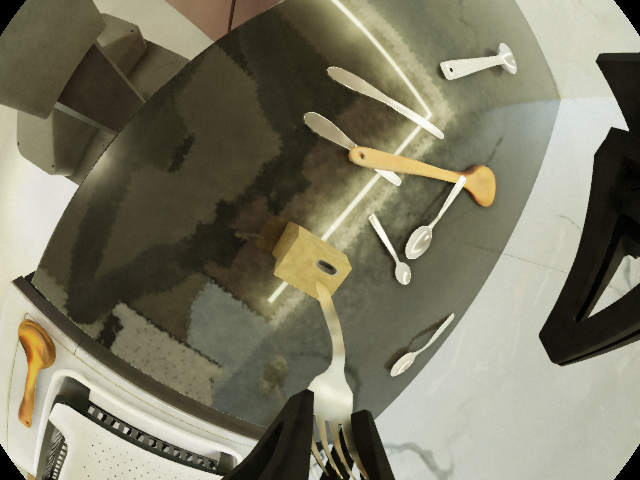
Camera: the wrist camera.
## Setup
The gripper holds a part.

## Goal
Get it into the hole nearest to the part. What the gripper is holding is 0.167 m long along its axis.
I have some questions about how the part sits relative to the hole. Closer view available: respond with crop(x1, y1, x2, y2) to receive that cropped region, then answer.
crop(270, 230, 370, 330)
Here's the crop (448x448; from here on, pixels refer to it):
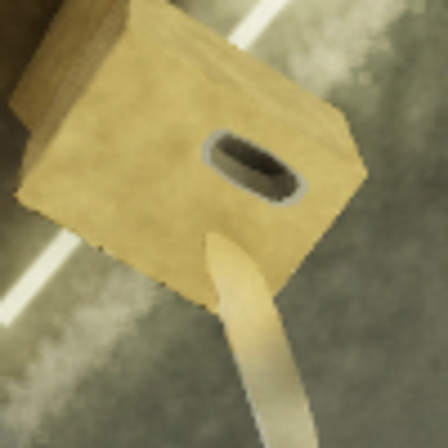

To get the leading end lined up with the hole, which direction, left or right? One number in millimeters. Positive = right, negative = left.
7.1

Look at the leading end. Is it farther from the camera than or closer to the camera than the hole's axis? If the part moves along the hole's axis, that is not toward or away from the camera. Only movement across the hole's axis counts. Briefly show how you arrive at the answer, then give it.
Leading end at (226, 240), hole at (254, 169)
Gap along the axis ≈ 2.2 mm
Pushed straight in, it lands at (225, 235)
Its miss has a component of 61.1 px farther from the camera
Scale that way ≈ 4.83 px/mm
Offset = 61.1 / 4.83 = 12.7 mm
Answer: Farther

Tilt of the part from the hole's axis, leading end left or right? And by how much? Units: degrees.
1 degree left

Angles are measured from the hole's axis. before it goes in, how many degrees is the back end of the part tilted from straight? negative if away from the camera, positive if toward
+6°

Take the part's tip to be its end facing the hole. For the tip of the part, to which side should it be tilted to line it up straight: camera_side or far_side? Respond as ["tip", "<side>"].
["tip", "camera_side"]

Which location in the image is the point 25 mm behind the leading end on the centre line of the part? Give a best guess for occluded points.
(236, 293)

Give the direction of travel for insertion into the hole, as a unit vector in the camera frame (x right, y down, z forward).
[-0.05, -0.29, 0.95]

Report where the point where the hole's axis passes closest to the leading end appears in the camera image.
(255, 174)

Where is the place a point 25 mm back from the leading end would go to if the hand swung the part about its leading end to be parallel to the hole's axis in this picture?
(234, 306)
